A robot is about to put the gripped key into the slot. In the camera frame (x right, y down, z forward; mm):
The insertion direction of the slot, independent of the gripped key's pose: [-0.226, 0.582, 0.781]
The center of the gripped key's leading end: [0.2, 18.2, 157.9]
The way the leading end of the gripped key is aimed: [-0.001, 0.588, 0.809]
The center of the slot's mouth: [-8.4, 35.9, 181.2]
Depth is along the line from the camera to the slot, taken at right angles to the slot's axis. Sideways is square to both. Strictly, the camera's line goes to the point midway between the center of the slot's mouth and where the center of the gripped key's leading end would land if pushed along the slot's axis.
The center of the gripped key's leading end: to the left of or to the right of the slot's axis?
right
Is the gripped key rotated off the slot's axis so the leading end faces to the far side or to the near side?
far side
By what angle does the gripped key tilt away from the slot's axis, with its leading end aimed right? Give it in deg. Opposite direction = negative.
12
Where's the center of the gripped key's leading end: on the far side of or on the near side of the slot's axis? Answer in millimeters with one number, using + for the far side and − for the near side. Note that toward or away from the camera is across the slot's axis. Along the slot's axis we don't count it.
1
